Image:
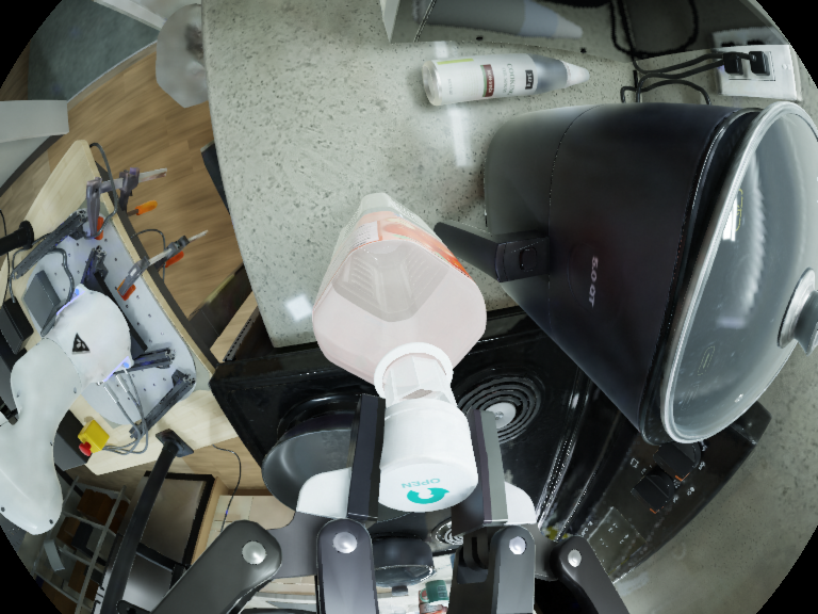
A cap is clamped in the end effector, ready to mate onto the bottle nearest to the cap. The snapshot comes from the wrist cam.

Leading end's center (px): (420, 432)
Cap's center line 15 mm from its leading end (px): (424, 471)
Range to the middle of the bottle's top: 11.6 cm
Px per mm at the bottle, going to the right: 2.8
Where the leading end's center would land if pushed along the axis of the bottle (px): (414, 404)
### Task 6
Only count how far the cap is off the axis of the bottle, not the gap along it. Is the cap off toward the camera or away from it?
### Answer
toward
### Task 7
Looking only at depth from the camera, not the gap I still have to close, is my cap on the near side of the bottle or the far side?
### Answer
It's on the near side.
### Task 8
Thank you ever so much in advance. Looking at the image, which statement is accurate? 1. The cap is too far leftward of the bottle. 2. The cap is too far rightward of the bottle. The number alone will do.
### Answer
1
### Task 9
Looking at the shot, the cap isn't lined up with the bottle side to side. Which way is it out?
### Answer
Left
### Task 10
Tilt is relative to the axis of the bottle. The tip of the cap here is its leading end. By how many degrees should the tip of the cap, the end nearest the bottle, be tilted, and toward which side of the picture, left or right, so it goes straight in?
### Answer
4° to the left
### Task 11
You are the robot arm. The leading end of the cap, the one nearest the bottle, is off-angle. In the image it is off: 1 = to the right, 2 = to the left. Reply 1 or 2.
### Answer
1
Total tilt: 4°
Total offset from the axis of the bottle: 5.2 mm
